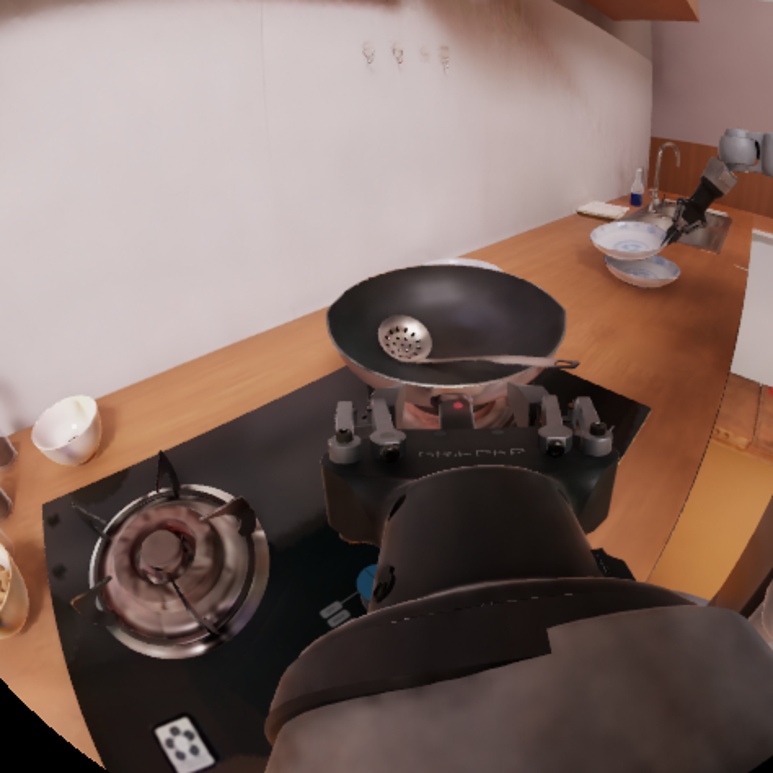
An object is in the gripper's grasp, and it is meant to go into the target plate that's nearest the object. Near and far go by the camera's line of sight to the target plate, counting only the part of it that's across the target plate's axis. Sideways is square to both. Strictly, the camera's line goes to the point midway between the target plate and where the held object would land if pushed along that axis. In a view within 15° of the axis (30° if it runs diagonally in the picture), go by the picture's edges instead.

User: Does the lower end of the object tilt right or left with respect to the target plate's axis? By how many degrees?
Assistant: 7° right

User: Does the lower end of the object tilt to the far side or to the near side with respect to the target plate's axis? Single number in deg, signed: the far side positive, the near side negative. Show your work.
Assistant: If it were straight, the object would be seen about 73° from end-on
It's seen about 66° from end-on
Its top leans 73 - 66 = 7° to the near side, so its lower end points to the far side
So: 7
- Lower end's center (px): (629, 250)
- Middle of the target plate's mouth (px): (642, 263)
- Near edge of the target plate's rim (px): (640, 276)
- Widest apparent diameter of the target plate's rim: 76 px
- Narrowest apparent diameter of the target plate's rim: 25 px
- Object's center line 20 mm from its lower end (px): (629, 243)
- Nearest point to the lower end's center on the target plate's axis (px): (643, 253)
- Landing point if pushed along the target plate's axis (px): (628, 259)
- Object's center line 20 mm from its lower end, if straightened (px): (630, 242)
